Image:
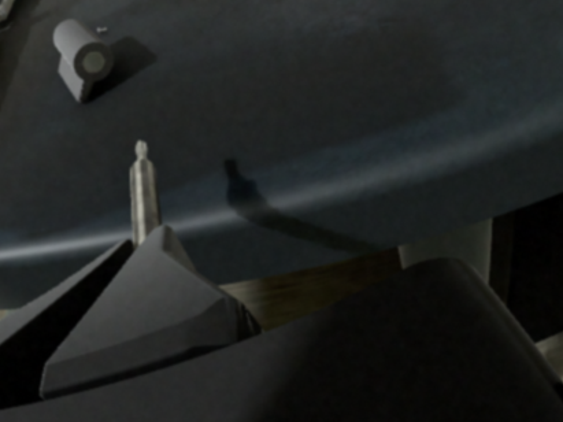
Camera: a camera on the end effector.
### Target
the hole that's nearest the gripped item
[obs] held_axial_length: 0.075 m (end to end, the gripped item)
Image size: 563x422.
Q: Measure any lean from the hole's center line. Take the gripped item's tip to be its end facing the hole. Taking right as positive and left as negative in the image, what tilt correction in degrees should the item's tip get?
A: -17°

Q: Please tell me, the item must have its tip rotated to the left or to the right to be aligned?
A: To the left.

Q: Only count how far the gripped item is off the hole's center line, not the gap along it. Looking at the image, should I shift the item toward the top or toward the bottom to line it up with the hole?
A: Shift it toward the bottom of the image.

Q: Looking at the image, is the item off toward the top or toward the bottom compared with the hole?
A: It's off toward the top of the image.

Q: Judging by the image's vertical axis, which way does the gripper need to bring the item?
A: Down

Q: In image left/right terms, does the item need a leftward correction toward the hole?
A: No

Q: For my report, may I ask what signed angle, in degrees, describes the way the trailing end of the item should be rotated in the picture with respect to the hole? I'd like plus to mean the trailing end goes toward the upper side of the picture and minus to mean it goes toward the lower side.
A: +5°

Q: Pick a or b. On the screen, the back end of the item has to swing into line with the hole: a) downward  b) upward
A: b
